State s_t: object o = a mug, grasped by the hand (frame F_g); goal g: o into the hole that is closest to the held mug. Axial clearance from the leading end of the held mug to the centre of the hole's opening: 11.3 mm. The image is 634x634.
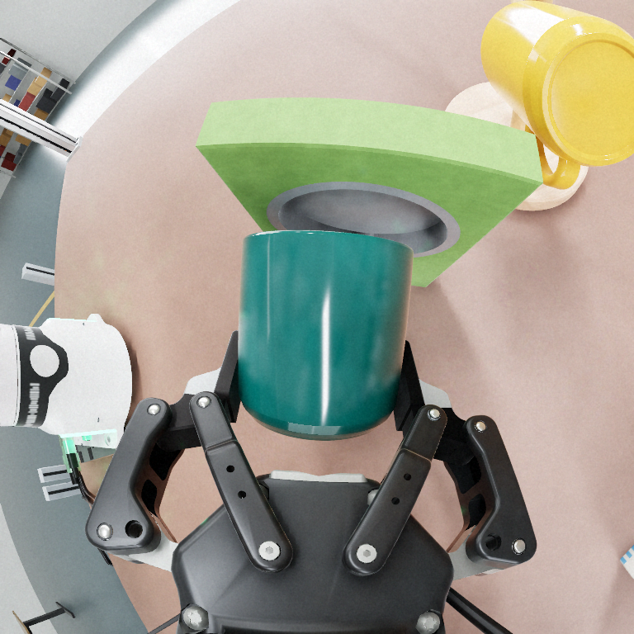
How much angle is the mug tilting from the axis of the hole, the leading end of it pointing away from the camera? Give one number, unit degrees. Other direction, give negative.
-10
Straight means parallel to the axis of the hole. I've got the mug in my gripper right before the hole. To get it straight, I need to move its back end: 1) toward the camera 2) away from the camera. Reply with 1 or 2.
1
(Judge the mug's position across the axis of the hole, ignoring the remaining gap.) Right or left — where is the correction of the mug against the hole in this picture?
Right
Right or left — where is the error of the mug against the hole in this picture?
Left
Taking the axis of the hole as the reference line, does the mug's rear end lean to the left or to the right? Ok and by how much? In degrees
right, 4°
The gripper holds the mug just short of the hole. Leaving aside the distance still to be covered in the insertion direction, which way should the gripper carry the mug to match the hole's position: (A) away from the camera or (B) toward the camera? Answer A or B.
A
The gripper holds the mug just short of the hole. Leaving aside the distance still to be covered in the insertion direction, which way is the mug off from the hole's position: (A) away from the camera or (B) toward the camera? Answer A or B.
B
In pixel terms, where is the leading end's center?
[328, 244]
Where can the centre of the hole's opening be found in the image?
[362, 229]
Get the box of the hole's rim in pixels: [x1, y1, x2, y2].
[278, 189, 447, 255]
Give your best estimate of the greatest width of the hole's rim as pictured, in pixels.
171 px
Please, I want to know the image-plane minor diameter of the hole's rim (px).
63 px
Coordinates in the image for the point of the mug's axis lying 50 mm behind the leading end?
[320, 360]
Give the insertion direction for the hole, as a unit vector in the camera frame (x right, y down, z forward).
[0.14, -0.99, 0.08]
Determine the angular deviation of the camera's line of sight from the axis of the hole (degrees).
69°
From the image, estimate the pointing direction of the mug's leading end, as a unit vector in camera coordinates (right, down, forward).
[0.07, -0.99, -0.10]
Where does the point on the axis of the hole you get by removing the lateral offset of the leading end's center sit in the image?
[359, 253]
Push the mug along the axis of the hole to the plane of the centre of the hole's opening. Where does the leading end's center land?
[331, 220]
